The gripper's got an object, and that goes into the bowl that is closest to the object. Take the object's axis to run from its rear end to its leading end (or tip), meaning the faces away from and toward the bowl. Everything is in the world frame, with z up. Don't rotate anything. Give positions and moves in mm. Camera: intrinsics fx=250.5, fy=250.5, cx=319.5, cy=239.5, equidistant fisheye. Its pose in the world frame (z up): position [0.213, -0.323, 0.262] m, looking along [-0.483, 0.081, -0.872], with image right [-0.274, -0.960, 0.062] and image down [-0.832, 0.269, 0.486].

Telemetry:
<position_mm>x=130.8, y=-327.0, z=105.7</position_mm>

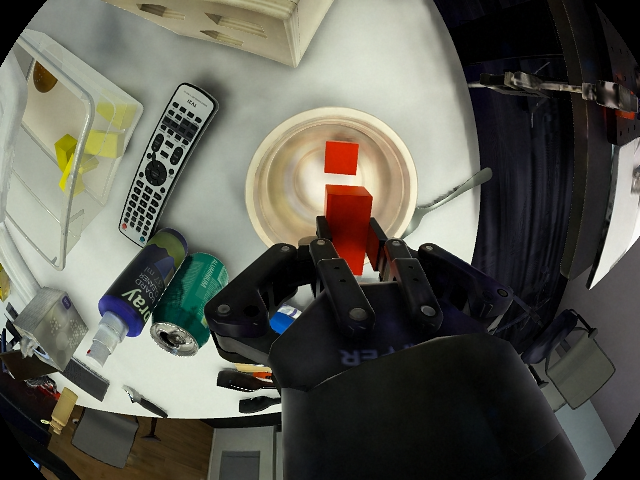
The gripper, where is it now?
x=130.8, y=-327.0, z=105.7
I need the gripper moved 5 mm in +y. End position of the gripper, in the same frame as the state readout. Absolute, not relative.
x=130.8, y=-322.0, z=105.7
